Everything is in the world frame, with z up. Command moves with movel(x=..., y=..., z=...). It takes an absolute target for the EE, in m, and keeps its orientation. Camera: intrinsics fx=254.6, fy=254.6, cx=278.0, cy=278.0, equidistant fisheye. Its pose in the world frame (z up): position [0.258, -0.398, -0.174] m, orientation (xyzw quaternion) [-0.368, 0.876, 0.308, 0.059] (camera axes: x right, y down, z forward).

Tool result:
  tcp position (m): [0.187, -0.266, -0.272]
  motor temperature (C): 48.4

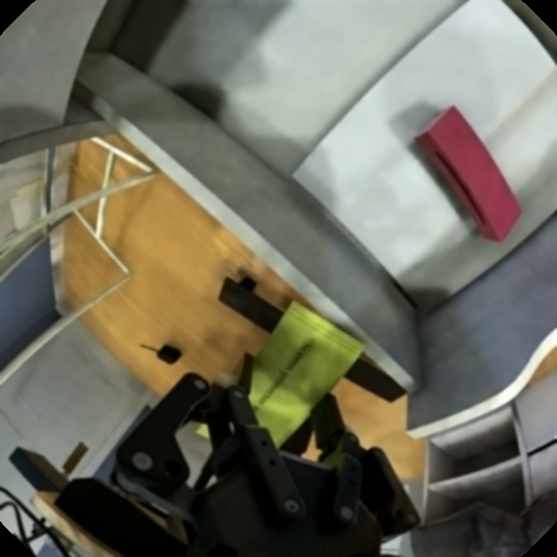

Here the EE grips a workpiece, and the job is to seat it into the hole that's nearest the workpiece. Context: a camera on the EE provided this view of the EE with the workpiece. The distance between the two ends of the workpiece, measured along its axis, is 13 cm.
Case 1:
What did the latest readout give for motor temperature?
48.4 C
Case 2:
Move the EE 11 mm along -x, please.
movel(x=0.176, y=-0.266, z=-0.272)
